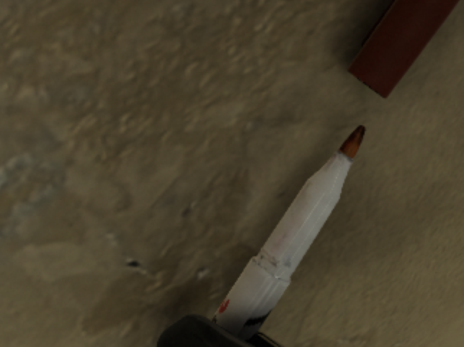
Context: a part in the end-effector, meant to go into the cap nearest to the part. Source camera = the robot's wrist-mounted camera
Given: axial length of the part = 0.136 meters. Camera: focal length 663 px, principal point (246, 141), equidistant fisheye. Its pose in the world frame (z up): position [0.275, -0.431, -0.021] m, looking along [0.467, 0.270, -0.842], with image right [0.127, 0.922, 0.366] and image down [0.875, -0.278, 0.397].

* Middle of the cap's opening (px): (366, 84)
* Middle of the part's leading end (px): (363, 125)
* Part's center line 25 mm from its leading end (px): (300, 225)
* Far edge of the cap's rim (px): (366, 85)
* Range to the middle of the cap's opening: 14.6 cm
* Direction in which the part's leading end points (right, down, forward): [0.53, -0.85, -0.07]
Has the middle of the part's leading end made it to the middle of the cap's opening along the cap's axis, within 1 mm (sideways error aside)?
No
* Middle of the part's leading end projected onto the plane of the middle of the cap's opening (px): (384, 97)
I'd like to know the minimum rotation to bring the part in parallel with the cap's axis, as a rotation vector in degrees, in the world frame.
[4, 4, -1]
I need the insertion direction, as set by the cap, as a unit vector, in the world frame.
[-0.69, 0.72, 0.03]
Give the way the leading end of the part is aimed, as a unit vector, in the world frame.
[-0.71, 0.70, -0.08]
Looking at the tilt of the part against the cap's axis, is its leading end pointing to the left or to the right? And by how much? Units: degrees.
5° left
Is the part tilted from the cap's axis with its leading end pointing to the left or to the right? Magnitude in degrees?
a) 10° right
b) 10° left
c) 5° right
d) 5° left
d
